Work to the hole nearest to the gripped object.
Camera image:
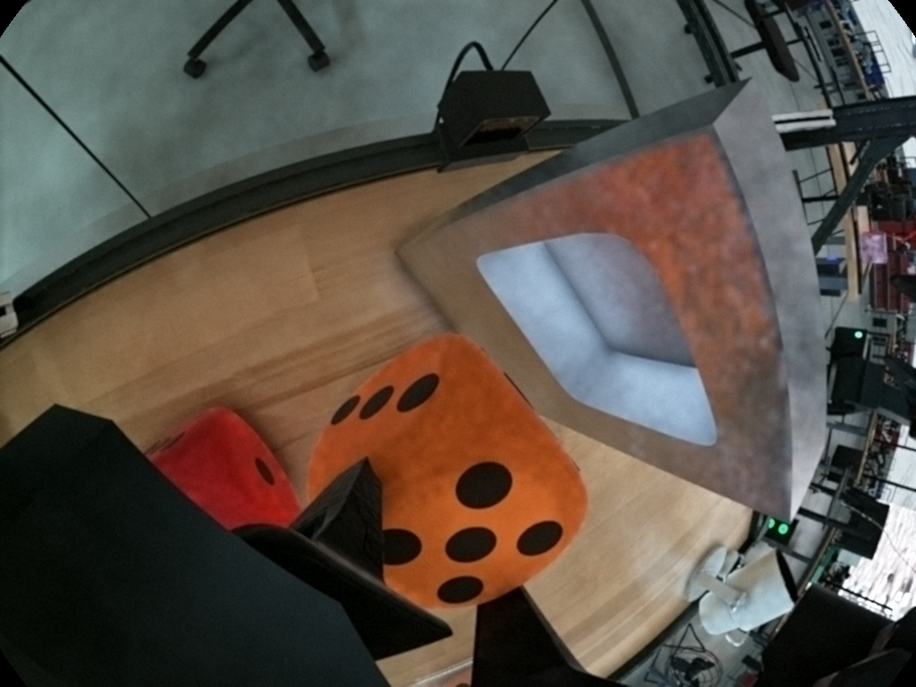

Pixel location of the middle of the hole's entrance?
[591, 346]
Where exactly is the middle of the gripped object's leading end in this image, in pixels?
[530, 408]
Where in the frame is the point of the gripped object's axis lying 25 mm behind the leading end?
[479, 448]
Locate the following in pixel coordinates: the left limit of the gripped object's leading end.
[475, 340]
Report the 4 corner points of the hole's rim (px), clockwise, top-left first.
[467, 257], [634, 224], [723, 454], [569, 399]
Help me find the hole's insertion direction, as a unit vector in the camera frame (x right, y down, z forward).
[0.70, -0.68, 0.22]
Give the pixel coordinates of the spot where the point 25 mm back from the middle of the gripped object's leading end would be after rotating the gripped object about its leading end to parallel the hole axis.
[485, 455]
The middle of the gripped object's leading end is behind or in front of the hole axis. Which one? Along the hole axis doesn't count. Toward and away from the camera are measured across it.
behind
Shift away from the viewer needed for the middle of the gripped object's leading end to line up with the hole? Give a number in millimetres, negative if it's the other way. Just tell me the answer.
-26.0
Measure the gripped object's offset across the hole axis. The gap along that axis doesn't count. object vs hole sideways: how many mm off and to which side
2.0 mm, left
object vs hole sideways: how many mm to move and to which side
2.0 mm, right
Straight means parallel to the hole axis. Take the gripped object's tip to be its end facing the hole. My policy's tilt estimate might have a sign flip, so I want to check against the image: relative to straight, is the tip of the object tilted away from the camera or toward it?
The tip is tilted toward the camera.
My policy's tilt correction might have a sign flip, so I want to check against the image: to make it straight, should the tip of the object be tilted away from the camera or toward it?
The tip should be tilted away from the camera.
